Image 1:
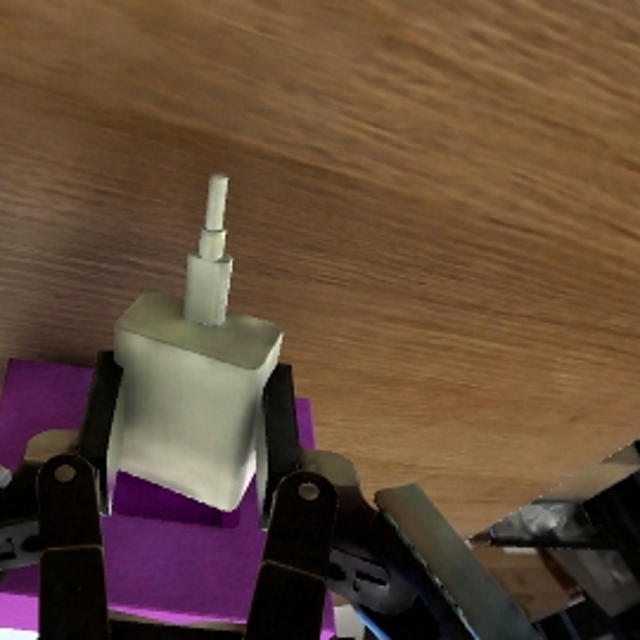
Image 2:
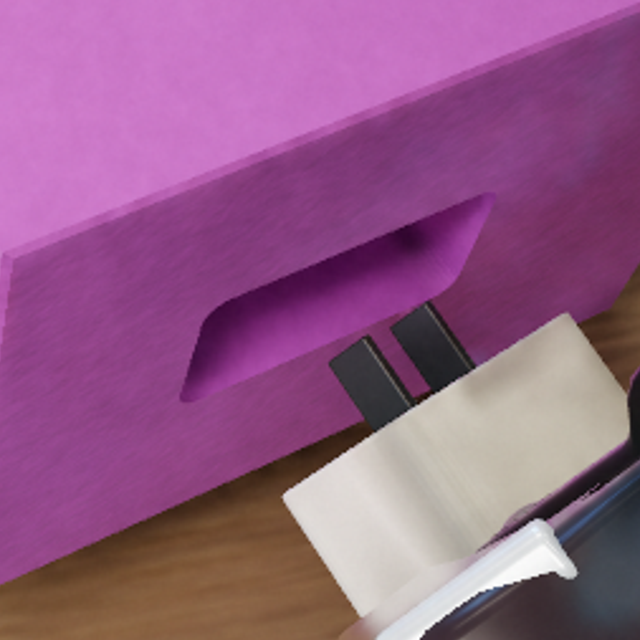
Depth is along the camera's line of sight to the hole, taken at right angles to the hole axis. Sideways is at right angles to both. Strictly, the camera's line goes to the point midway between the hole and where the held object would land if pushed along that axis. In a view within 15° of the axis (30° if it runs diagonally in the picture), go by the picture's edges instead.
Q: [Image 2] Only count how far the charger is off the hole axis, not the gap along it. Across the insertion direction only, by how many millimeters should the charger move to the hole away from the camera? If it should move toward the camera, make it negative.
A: +3.1 mm

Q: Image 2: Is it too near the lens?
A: Yes

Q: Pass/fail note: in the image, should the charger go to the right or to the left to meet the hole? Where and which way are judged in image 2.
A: To the left

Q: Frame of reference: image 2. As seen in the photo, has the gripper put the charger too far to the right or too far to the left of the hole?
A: It has put it too far to the right.

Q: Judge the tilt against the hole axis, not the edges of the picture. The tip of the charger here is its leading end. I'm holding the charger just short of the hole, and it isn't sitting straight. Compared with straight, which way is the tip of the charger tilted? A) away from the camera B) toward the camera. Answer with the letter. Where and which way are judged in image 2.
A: B
